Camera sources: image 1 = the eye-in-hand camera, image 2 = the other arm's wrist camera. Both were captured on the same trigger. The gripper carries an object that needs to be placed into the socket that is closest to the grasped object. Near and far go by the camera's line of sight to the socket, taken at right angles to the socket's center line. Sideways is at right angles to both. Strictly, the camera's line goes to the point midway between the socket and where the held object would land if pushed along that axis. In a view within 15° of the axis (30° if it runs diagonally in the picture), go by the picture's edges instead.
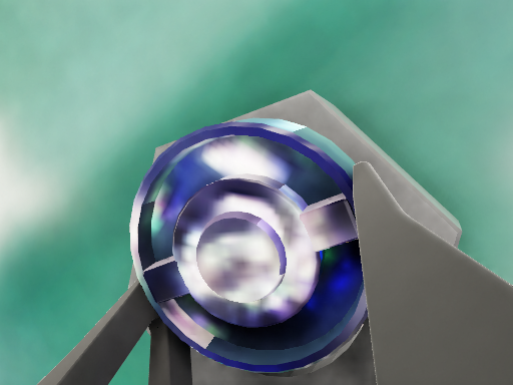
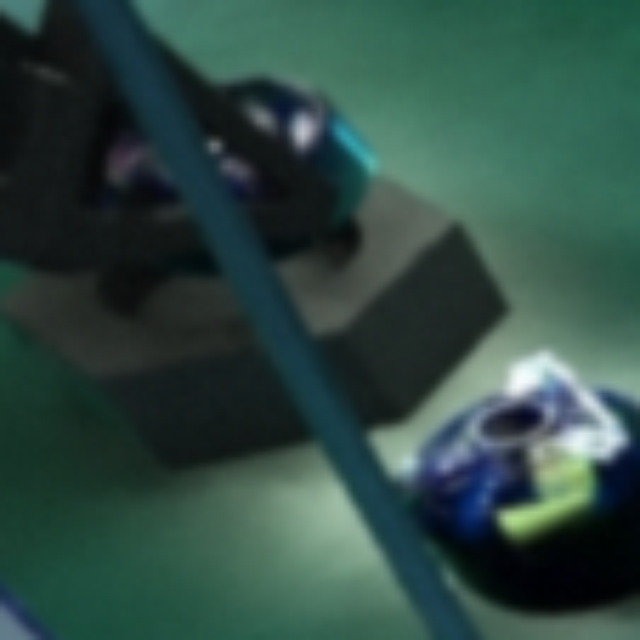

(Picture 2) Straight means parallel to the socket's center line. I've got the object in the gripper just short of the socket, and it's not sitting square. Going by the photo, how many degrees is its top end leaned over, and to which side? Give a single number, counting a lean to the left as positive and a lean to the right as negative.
10.5°
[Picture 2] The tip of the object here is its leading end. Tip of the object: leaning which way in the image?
Right
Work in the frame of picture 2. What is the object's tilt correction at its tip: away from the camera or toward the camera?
The tip needs 4.1° toward the camera.
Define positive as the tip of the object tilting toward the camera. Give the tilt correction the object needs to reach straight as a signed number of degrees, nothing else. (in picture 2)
4.1
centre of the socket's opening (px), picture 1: (265, 273)
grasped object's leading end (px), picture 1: (264, 232)
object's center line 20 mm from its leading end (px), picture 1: (241, 257)
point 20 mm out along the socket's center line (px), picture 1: (239, 287)
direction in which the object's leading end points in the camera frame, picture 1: [0.31, -0.21, 0.93]
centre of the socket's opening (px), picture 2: (232, 260)
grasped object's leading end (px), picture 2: (262, 203)
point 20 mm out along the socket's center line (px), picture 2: (188, 198)
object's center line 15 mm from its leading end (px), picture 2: (220, 160)
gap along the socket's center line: 16 mm
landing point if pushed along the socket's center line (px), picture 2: (296, 252)
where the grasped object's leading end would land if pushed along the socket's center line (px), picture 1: (283, 226)
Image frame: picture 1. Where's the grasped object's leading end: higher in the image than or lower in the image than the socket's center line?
higher
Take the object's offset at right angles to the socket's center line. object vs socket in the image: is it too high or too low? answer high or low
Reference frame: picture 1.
high
